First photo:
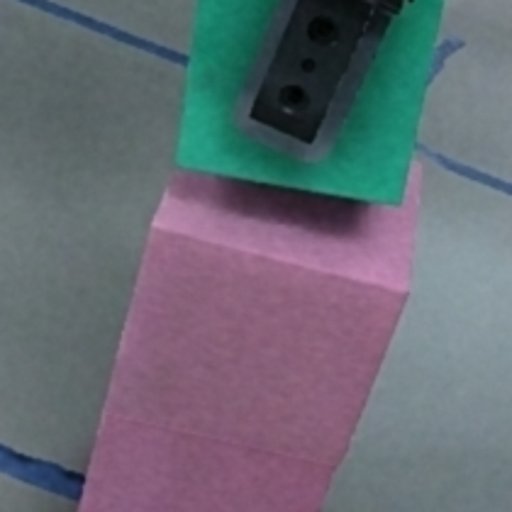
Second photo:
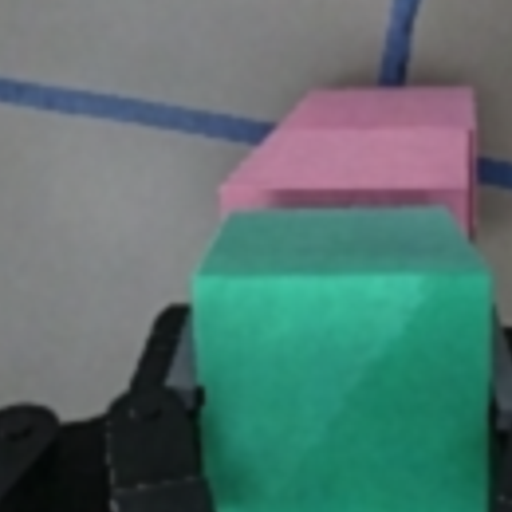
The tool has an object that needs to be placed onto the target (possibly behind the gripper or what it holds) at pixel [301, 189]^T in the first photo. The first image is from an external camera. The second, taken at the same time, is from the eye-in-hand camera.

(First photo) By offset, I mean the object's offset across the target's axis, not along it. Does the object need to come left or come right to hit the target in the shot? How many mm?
Right, 2.9 mm
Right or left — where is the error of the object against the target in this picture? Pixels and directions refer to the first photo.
Left
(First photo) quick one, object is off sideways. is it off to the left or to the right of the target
to the left
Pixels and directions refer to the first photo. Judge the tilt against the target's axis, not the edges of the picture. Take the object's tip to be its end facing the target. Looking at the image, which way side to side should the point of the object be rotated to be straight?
Left
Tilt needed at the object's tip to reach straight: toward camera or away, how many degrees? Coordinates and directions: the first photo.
Away, 9°
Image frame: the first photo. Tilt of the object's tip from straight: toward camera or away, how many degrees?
Toward, 9°
